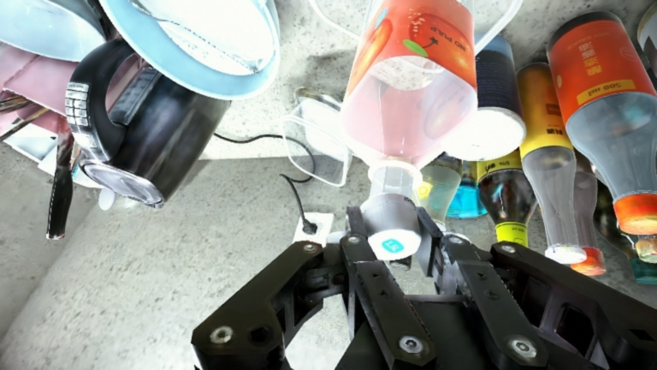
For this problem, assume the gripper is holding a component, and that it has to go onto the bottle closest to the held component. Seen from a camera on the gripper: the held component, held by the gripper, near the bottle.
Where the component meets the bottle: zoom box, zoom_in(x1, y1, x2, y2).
zoom_in(330, 140, 440, 250)
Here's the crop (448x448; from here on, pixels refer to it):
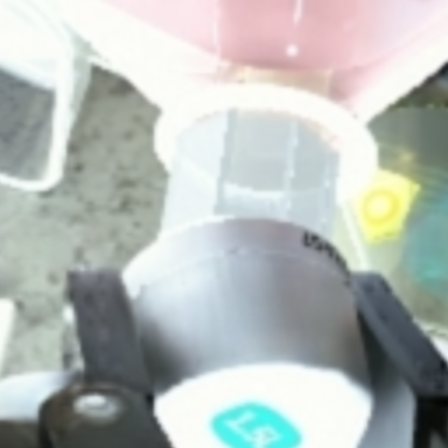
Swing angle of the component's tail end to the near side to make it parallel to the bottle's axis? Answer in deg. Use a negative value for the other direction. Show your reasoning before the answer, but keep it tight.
If it were straight, the component would be seen about 63° from end-on
It's seen about 52° from end-on
Its tail end leans 63 - 52 = 11° to the near side, so its leading end points to the far side
Answer: -11
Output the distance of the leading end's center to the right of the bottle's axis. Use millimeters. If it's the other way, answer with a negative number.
-0.7
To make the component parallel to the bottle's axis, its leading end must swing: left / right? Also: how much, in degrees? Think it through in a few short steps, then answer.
Leading end at [231, 292]
20 mm back along its center line: [253, 418]
If it were straight, that would be at [212, 430]
The difference has a component of 38.8 px right
At about 8.15 px/mm, that's 38.8 / 8.15 = 4.8 mm
Its tail end leans asin(4.8 / 20) = 14° that way, so its leading end points left
Answer: right, 14 deg
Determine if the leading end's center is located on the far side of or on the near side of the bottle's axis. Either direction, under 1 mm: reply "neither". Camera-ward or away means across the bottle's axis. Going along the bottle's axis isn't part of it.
near side
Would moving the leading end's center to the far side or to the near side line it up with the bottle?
far side
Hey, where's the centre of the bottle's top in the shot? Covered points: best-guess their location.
[240, 261]
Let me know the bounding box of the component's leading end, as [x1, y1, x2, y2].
[115, 216, 349, 358]
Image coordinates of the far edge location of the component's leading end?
[227, 359]
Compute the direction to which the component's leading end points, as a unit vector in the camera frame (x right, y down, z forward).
[0.00, -0.72, 0.69]
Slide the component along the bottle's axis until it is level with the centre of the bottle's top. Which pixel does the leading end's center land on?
[239, 234]
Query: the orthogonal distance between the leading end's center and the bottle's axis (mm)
7.7 mm
